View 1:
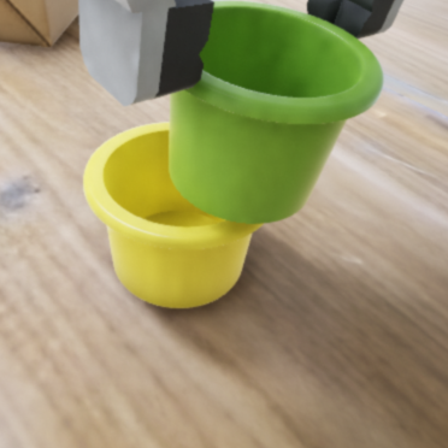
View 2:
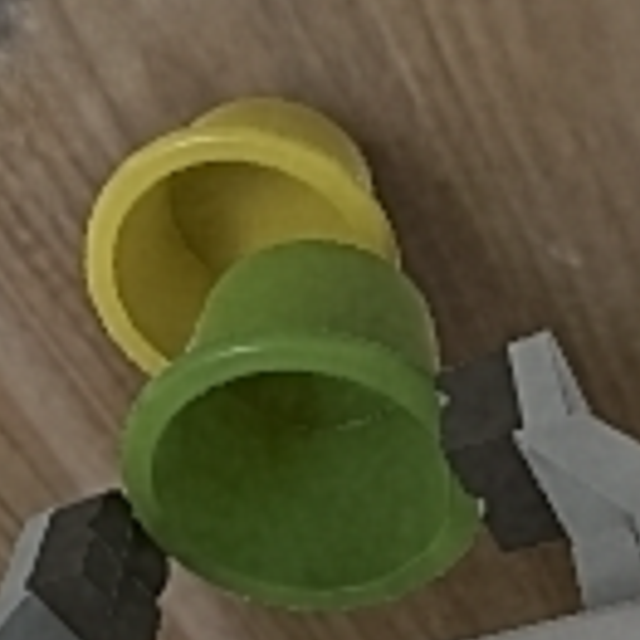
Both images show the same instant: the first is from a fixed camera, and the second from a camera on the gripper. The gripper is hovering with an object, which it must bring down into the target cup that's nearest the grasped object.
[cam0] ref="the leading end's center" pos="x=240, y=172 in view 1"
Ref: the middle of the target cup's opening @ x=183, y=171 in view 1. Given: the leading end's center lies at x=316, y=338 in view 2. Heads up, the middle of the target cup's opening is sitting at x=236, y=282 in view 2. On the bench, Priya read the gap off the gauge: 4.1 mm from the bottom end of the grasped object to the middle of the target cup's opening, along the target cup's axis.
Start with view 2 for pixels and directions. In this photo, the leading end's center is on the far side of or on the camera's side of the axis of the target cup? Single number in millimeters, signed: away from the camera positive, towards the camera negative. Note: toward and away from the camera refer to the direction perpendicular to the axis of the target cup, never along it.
4
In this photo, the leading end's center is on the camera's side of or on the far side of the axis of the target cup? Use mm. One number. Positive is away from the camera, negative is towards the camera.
4
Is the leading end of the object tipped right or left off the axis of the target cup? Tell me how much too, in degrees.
3° left
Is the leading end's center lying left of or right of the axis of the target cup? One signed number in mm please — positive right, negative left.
16
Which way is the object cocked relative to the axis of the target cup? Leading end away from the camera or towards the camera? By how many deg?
3° towards
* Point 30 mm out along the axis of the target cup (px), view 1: x=189, y=71
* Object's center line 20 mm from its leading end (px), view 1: x=255, y=109
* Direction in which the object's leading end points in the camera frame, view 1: [-0.14, 0.71, 0.69]
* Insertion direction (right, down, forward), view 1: [-0.09, 0.75, 0.66]
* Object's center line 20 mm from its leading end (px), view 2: x=307, y=414
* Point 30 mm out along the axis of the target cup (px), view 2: x=200, y=381
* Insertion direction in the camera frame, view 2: [0.19, -0.48, 0.86]
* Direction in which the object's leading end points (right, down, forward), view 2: [0.14, -0.54, 0.83]
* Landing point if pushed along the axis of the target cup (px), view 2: x=318, y=326
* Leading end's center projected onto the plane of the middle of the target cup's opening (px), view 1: x=238, y=184
